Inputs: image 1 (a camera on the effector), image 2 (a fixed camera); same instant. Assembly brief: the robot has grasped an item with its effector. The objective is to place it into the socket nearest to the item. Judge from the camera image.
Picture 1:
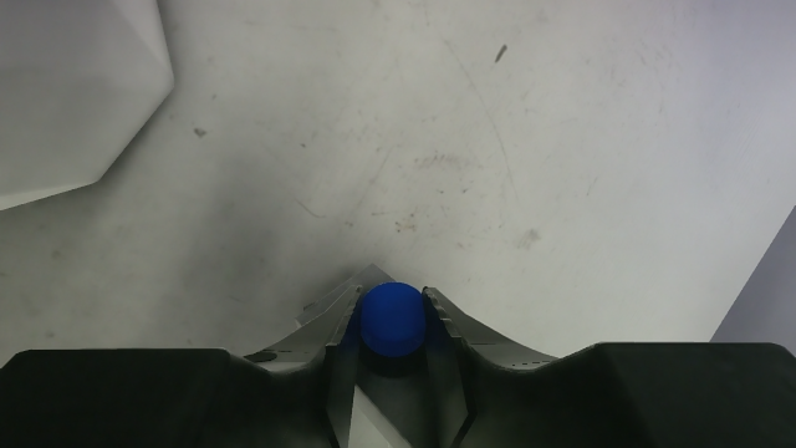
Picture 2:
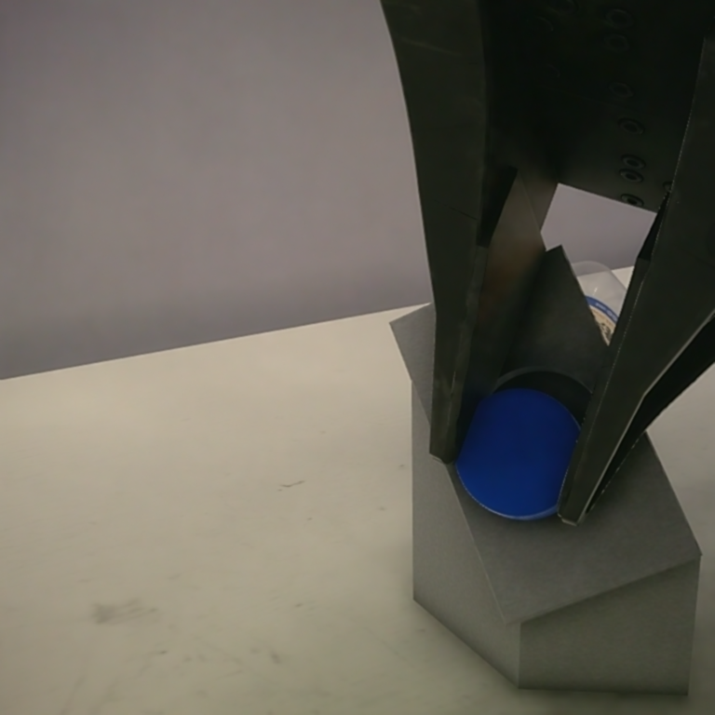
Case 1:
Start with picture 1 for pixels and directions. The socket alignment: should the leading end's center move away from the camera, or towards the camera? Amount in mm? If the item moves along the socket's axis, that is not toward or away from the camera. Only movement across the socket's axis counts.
Towards, 6.8 mm

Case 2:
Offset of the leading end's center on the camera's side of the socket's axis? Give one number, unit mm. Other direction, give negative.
-6.8

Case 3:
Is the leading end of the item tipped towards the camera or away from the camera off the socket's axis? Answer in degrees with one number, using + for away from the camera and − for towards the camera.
+1.0
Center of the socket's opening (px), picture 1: (393, 339)
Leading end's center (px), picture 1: (393, 324)
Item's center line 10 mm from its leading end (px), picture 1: (394, 311)
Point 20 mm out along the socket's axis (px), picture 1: (394, 313)
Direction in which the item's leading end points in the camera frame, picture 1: [-0.02, 0.75, 0.66]
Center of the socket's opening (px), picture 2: (536, 432)
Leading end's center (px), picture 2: (524, 456)
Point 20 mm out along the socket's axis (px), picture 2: (524, 421)
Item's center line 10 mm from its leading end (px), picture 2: (518, 452)
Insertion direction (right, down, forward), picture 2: [0.31, 0.19, 0.93]
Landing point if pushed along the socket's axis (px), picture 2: (525, 457)
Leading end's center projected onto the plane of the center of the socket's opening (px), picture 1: (393, 325)
